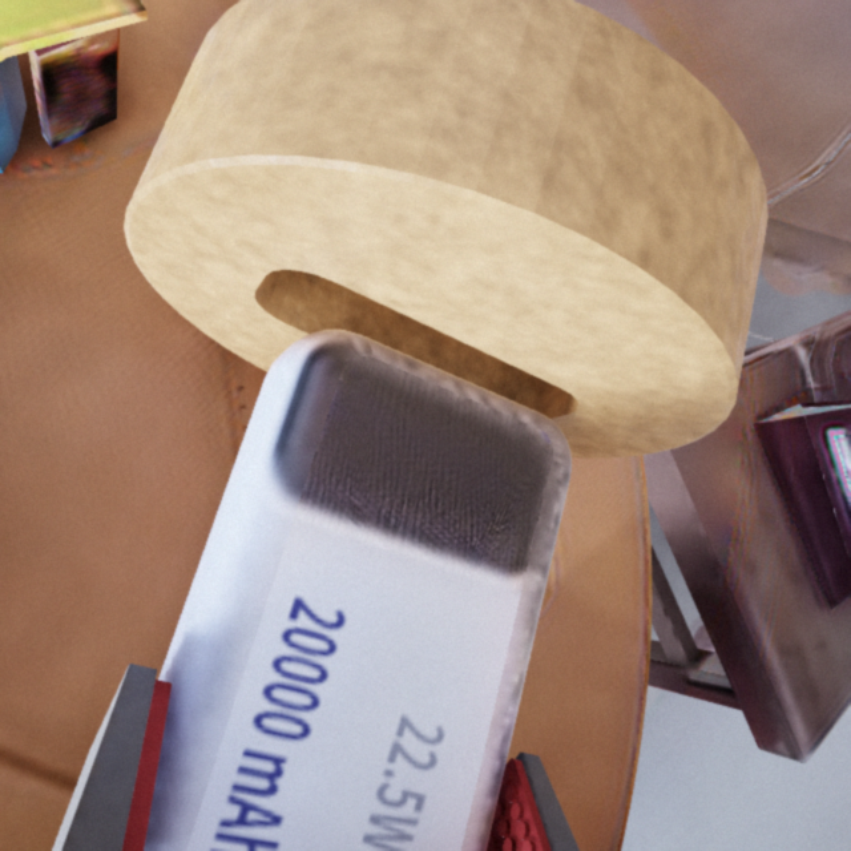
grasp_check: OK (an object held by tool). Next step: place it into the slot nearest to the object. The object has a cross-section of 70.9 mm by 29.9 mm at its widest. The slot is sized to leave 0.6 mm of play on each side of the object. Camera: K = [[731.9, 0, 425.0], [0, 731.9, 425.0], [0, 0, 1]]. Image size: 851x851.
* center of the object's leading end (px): (436, 380)
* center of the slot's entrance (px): (420, 355)
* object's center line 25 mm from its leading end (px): (406, 485)
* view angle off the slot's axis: 70°
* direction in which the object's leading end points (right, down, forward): [0.27, -0.93, 0.26]

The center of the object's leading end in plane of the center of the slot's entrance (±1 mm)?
yes
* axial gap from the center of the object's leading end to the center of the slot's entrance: 0.8 mm
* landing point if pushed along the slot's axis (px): (437, 377)
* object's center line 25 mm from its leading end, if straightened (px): (404, 485)

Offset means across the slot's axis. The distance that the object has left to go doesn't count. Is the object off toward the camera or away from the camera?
away from the camera

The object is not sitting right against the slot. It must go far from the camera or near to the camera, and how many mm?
Near to the camera, by 10.2 mm.

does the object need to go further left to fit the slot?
yes

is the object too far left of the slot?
no

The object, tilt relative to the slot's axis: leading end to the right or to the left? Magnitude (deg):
1° left

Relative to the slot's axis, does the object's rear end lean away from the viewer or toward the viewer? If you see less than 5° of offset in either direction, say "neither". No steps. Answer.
neither

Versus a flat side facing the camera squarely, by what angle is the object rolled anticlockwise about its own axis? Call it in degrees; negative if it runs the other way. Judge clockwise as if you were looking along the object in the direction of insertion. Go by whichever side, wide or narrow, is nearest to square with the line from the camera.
-22
